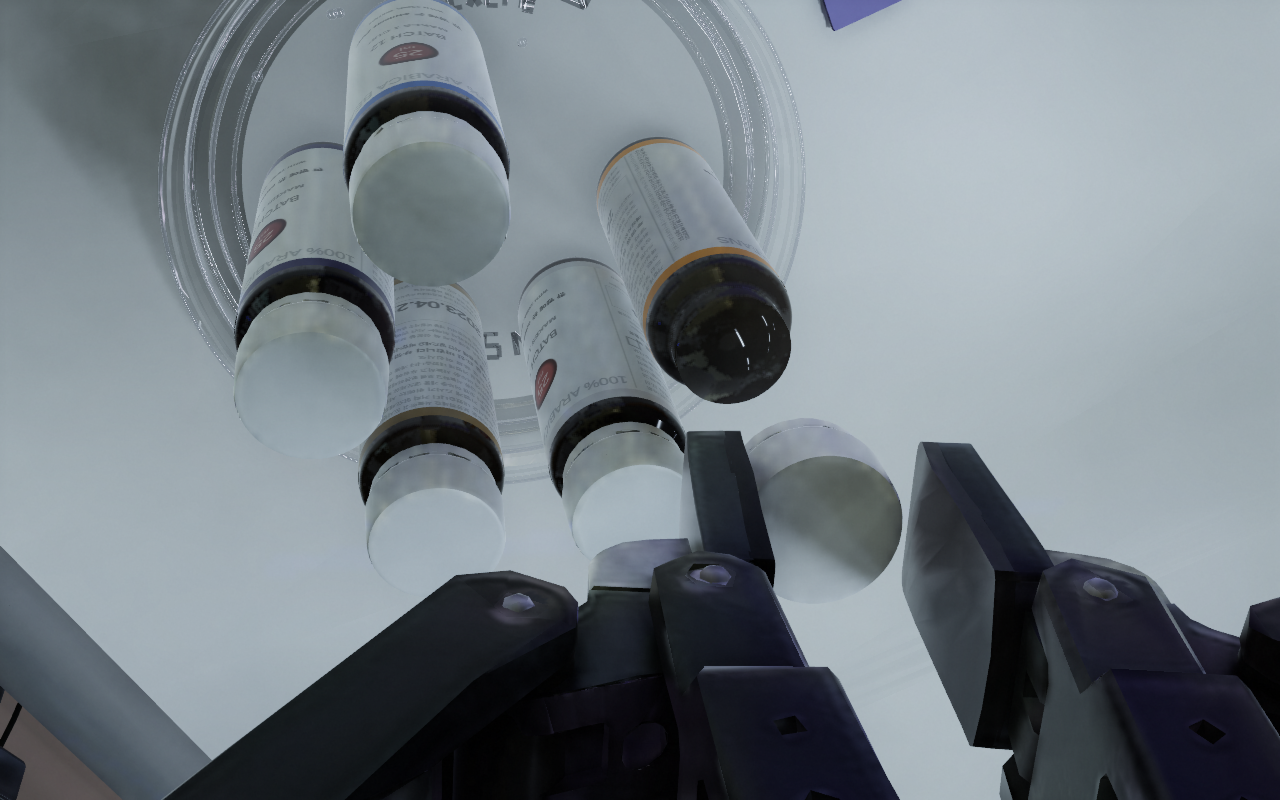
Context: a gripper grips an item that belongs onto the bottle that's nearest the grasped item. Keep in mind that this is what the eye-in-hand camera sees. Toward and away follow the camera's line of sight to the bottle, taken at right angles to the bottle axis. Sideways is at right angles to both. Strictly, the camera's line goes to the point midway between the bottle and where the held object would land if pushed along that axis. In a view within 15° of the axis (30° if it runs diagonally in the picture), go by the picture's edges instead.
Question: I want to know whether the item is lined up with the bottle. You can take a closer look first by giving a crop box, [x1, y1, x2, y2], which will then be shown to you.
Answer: [550, 240, 950, 640]
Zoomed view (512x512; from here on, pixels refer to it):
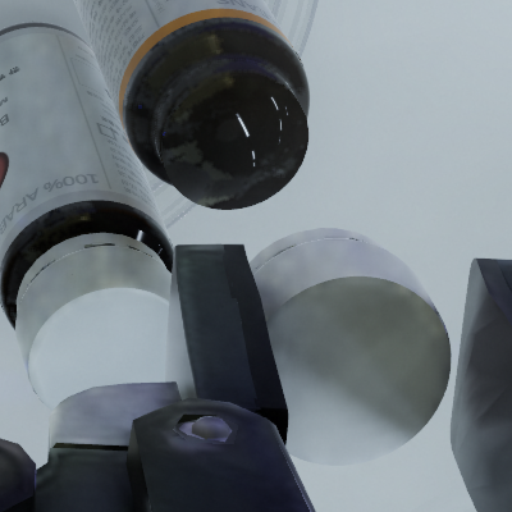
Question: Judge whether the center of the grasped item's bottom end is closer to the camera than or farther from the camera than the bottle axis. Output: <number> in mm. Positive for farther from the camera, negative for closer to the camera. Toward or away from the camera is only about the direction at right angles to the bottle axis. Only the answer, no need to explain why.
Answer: 3.9
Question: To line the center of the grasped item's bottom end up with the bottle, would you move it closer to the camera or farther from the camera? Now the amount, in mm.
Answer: Closer, 3.9 mm
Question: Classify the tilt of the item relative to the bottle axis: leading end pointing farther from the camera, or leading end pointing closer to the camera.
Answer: Farther
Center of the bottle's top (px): [236, 145]
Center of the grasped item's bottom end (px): [318, 317]
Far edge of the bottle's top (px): [264, 201]
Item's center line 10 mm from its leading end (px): [340, 358]
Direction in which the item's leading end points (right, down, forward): [-0.11, -0.35, 0.93]
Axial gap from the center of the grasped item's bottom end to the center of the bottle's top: 32.4 mm
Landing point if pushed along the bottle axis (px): [245, 170]
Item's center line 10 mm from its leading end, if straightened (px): [345, 372]
